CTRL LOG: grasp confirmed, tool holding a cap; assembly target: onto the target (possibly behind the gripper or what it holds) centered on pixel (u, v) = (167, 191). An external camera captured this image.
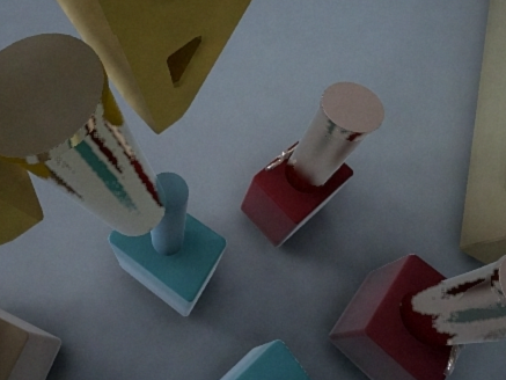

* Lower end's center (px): (135, 204)
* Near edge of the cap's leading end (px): (138, 236)
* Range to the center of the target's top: 8.5 cm
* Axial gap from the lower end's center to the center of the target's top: 3 mm
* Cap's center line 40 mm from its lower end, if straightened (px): (111, 84)
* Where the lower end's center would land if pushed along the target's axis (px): (136, 209)

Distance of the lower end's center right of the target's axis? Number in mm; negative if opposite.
-7

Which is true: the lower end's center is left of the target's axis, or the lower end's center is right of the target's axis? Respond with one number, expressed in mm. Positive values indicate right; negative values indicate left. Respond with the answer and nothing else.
-7

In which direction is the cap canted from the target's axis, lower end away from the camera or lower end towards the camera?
Away

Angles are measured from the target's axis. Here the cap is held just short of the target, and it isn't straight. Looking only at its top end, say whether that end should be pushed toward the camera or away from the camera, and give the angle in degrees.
Away from the camera, 4°

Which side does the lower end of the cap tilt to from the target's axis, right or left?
Right

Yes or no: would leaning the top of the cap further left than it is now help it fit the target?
no

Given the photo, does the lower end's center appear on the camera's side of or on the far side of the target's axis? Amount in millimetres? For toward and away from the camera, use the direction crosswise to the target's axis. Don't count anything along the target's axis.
Camera's side, 3 mm

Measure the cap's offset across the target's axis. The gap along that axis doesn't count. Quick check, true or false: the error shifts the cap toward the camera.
True
